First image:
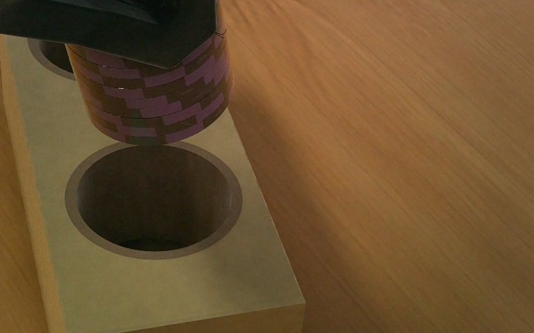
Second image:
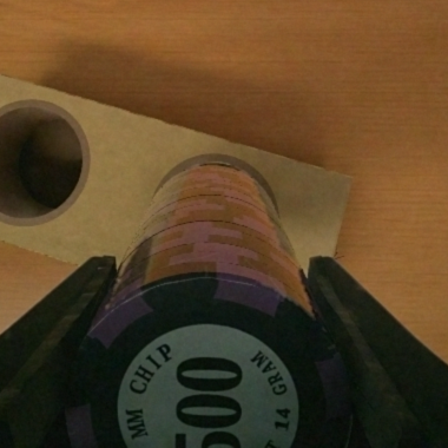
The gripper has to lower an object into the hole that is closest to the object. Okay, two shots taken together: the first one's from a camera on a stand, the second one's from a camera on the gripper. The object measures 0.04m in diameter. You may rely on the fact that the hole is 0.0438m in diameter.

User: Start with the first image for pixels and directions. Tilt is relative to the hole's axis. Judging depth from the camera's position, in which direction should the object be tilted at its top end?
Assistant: Away from the camera's position
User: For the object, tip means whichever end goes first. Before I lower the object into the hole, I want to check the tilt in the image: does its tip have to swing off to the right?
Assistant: No
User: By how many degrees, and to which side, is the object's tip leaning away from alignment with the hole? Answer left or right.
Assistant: 11 degrees, right
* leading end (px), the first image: (159, 89)
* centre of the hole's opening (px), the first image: (154, 195)
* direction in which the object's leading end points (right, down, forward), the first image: [0.10, 0.65, 0.75]
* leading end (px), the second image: (211, 231)
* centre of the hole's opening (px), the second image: (213, 219)
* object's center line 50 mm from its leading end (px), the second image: (209, 331)
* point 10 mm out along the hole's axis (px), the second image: (213, 222)
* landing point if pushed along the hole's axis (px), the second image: (213, 217)
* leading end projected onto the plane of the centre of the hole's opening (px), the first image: (156, 194)
